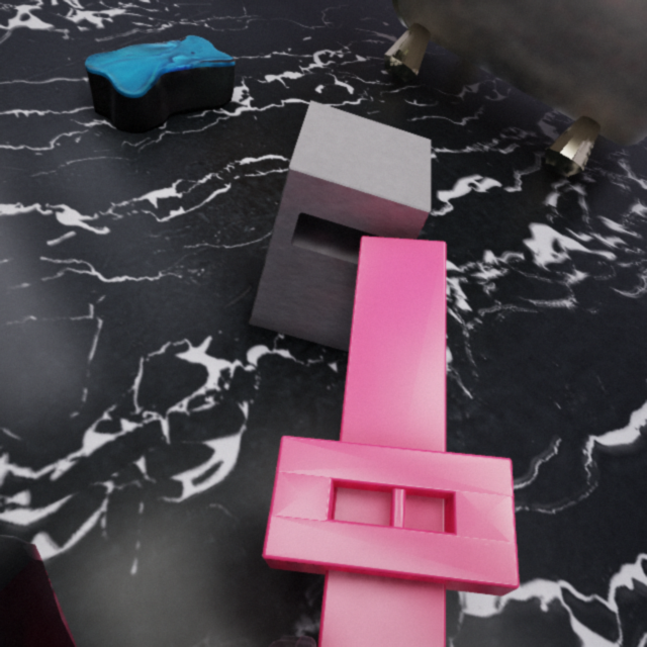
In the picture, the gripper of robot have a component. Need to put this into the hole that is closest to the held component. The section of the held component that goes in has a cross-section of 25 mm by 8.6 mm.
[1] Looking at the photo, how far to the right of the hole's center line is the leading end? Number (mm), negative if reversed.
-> 19
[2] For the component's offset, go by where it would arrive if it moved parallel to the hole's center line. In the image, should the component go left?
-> Yes
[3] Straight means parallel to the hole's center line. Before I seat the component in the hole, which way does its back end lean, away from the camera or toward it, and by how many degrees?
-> Away from the camera, by 12 degrees.
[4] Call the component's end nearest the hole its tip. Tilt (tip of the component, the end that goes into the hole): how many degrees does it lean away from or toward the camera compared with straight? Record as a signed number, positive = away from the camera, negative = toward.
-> -12°
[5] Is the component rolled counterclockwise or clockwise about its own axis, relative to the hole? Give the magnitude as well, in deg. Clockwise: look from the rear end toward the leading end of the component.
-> Counterclockwise, 16 degrees
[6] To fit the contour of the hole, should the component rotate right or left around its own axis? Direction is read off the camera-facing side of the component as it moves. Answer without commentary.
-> Right
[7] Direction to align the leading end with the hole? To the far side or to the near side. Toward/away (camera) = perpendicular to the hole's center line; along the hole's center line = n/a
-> Far side
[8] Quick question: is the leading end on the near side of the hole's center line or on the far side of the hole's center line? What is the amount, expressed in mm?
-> Near side, 4 mm
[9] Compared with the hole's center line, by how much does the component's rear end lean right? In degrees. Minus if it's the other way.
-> 1
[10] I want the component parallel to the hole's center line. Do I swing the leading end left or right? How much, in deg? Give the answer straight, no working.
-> Right, 1 degree
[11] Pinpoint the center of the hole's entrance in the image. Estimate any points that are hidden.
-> [340, 242]
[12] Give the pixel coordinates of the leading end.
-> [402, 246]
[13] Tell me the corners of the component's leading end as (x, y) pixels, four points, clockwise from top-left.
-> [361, 234], [446, 240], [442, 258], [360, 253]
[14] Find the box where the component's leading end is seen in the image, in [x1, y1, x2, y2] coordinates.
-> [360, 234, 446, 258]
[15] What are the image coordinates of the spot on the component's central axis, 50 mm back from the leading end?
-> [394, 399]
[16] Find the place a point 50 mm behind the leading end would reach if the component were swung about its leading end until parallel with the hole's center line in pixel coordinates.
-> [394, 377]
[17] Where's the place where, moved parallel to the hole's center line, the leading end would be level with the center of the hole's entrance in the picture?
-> [402, 238]
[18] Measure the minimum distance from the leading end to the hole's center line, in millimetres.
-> 19 mm
